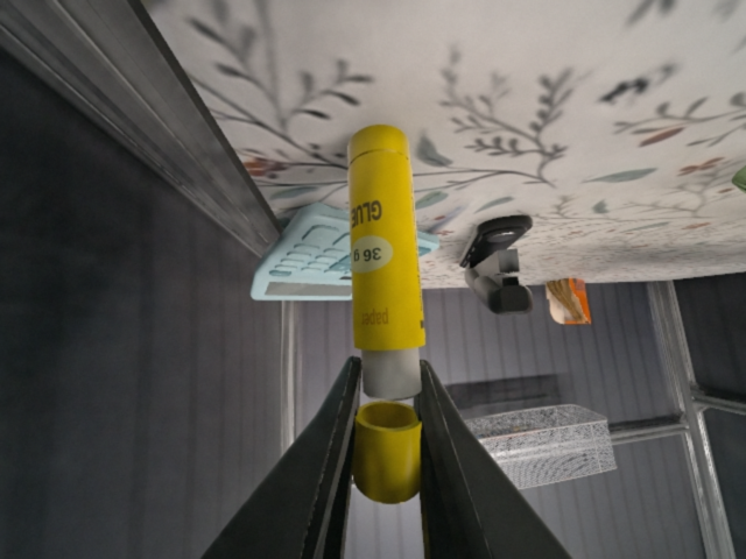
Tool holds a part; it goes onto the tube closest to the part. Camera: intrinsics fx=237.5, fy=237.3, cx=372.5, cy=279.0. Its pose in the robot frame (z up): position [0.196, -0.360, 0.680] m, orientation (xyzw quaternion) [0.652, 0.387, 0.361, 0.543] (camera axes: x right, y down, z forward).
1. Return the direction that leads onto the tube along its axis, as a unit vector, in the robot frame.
[0.00, 0.00, -1.00]

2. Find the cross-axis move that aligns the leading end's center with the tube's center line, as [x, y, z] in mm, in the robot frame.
[-10.8, 6.6, 0.0]

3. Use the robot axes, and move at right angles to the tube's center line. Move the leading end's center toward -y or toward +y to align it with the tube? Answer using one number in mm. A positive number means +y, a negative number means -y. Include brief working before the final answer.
Move to the right ≈ 1.8 mm, along [0.39, 0.92, 0.00]
Move away from the viewer ≈ -12.6 mm, along [0.92, -0.39, 0.00]
y: 1.8 × 0.92 + -12.6 × -0.39 = 6.6 mm
Answer: 6.6

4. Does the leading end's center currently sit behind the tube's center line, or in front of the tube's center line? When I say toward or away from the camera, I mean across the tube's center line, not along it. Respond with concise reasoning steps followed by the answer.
Leading end at (388, 414), tube at (392, 391)
Gap along the axis ≈ 11.8 mm
Pushed straight on, it lands at (386, 381)
Its miss has a component of 10.3 px away from the viewer
Scale that way ≈ 0.82 px/mm
Offset = 10.3 / 0.82 = 12.6 mm
Answer: Behind
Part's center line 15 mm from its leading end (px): (387, 456)
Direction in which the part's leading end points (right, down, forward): [0.02, -0.99, 0.11]
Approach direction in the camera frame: [-0.05, -0.99, 0.15]
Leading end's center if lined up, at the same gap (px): (394, 429)
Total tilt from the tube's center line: 4°
